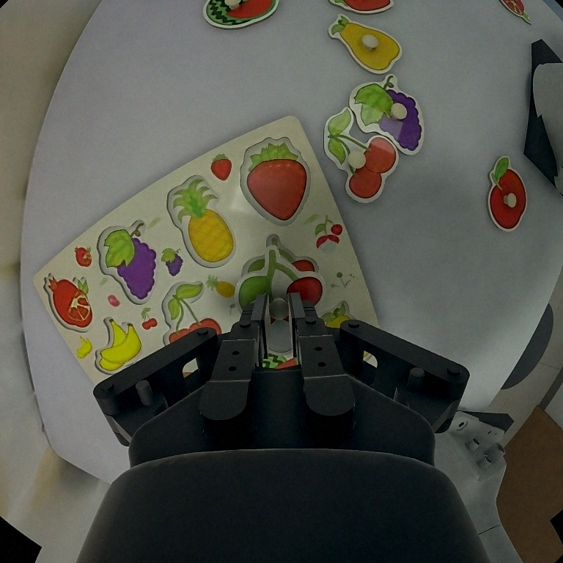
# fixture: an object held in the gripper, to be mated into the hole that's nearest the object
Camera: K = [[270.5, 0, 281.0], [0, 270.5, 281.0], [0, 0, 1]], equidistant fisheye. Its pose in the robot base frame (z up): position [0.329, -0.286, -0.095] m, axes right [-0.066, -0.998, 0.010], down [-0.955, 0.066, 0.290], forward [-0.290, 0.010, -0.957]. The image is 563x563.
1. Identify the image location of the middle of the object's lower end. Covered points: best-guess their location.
[276, 305]
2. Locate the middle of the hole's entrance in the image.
[277, 287]
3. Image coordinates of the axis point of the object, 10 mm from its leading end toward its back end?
[276, 313]
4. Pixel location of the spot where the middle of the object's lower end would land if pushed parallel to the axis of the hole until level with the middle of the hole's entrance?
[277, 288]
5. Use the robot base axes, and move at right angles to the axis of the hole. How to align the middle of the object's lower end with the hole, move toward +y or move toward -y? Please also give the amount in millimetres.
0 mm
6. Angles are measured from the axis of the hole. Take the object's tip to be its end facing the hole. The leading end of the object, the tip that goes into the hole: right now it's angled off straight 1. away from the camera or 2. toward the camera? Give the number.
2
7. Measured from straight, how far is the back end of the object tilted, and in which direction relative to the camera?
6.6°, away from the camera
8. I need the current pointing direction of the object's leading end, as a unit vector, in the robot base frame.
[0.12, 0.00, -0.99]
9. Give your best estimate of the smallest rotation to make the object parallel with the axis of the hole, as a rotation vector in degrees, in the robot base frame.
[0, 7, 0]
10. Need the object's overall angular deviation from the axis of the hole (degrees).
6.6 degrees
